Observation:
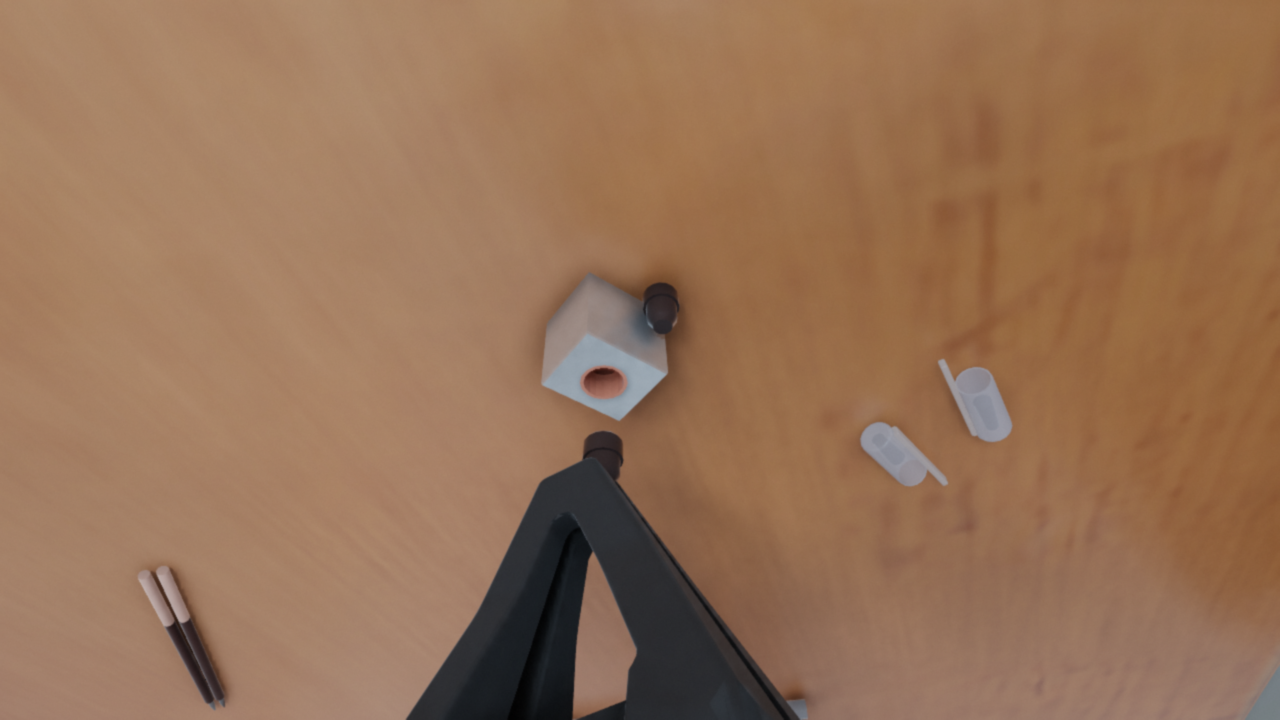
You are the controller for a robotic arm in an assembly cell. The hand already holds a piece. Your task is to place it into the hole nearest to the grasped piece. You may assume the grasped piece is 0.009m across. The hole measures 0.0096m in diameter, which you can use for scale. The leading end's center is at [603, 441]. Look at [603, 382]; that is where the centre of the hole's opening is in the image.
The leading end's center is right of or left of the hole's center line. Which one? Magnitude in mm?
0.0 mm
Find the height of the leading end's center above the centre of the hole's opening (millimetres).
16.5 mm
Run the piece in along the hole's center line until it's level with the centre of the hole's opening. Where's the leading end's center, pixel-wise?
[603, 390]
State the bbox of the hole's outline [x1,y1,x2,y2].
[583, 368, 623, 396]
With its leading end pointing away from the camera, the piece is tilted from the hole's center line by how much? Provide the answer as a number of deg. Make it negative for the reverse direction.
-1
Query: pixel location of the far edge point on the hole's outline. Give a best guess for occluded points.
[603, 396]
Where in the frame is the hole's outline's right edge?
[624, 382]
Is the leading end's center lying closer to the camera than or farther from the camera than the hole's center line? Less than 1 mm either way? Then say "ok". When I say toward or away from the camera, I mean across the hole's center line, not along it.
farther
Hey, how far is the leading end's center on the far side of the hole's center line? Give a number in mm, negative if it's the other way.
2.6
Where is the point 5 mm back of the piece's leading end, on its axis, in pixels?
[602, 458]
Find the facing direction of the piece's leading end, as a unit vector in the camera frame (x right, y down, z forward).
[-0.02, -0.69, 0.73]
